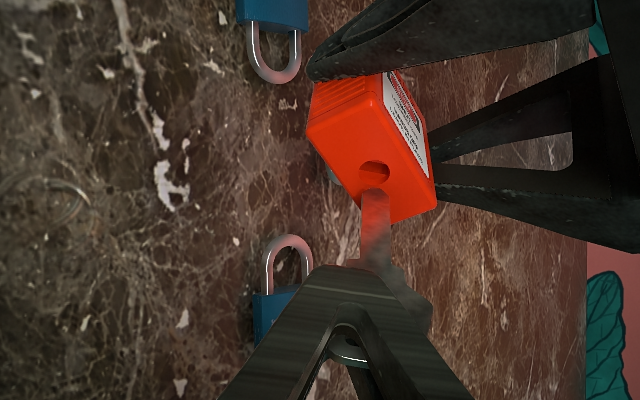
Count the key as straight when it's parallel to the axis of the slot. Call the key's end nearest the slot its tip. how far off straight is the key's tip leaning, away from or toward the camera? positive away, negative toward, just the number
+5°
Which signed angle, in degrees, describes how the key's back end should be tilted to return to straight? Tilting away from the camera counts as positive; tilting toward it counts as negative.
+5°
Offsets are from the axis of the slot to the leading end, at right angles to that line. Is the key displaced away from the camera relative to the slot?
Yes
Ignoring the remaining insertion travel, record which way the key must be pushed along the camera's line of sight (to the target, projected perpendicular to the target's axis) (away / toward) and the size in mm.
Toward, 5 mm
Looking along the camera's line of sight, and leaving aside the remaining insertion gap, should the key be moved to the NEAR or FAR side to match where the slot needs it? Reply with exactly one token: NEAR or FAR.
NEAR
